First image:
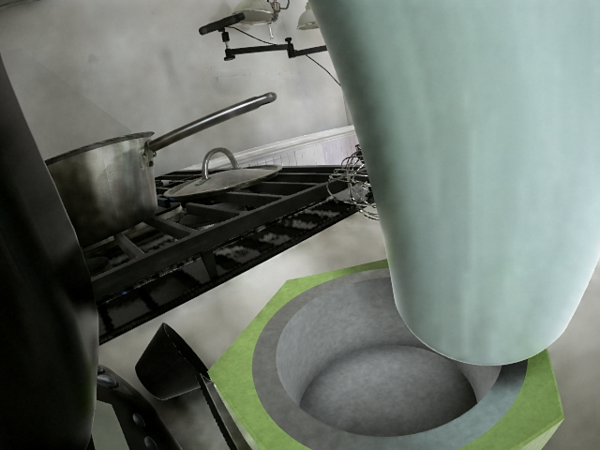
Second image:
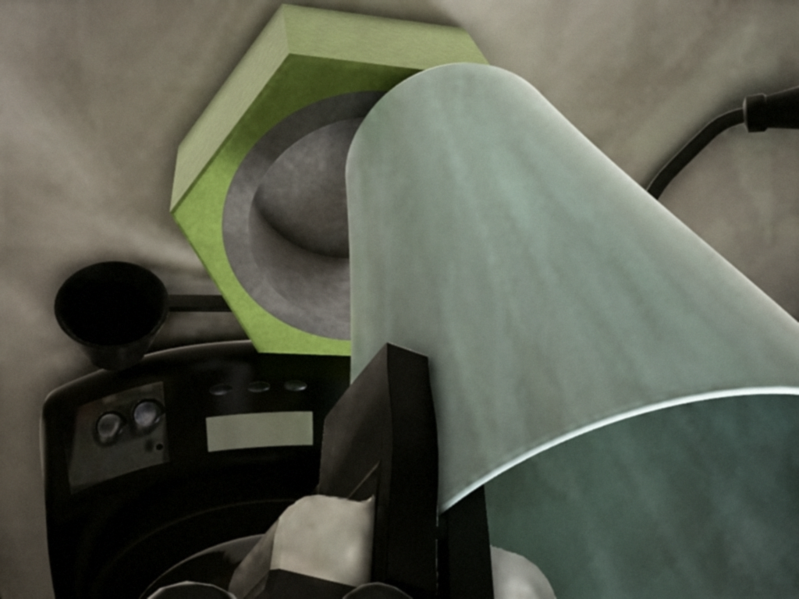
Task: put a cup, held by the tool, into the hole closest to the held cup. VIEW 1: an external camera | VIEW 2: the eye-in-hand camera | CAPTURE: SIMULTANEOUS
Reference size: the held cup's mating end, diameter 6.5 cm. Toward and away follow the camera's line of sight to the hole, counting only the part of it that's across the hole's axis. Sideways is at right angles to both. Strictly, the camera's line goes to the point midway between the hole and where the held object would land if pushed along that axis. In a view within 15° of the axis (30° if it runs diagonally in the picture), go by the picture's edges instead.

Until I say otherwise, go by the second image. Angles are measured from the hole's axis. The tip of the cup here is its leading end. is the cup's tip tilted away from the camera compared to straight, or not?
no
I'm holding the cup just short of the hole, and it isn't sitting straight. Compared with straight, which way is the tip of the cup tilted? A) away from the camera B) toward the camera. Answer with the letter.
B
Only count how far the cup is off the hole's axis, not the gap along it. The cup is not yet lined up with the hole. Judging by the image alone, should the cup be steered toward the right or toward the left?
Toward the left
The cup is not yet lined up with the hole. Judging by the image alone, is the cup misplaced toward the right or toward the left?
Toward the right
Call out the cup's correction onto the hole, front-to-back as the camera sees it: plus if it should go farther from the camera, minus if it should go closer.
+15.2 mm
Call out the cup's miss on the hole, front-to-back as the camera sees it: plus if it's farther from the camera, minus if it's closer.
-15.2 mm
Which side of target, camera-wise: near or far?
Near.
